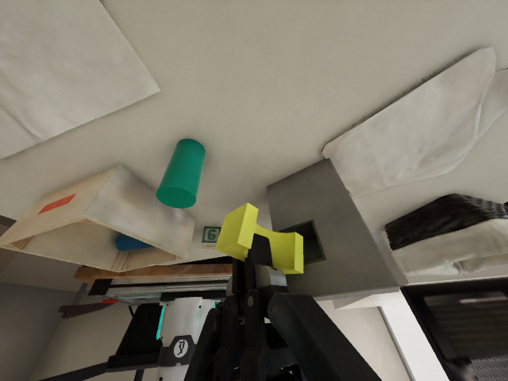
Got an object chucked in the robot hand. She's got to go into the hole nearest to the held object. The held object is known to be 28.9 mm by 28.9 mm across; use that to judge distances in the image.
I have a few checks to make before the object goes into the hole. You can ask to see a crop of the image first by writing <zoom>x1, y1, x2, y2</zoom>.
<zoom>220, 170, 370, 320</zoom>
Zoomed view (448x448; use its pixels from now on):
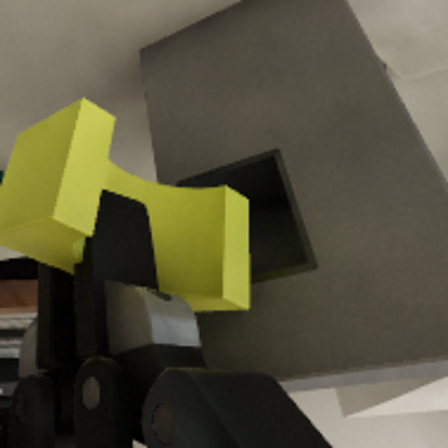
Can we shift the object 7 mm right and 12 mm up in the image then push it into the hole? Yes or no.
No. Tilt the object's tail end 15° right and 9° down in the image, pivoting on its leading end. Twist it 11° counterclockwise, as seen from its tail end. Then make that move, and slide it straight in.
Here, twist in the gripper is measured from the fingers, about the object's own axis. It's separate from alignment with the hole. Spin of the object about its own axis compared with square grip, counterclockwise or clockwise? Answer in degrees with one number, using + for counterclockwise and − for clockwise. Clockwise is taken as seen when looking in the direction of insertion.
-11
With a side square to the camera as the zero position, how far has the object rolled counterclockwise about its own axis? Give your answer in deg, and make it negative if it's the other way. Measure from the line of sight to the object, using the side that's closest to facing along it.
26
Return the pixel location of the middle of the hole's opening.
(238, 219)
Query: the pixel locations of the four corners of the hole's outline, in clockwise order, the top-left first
(182, 185), (274, 155), (308, 263), (200, 287)
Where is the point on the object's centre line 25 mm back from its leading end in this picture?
(143, 224)
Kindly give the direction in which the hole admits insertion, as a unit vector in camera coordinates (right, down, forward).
[0.57, 0.49, 0.65]
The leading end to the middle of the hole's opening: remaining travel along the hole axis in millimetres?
11 mm
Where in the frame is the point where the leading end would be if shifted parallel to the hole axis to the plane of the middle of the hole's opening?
(222, 265)
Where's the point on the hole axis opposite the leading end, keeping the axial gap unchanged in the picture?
(223, 208)
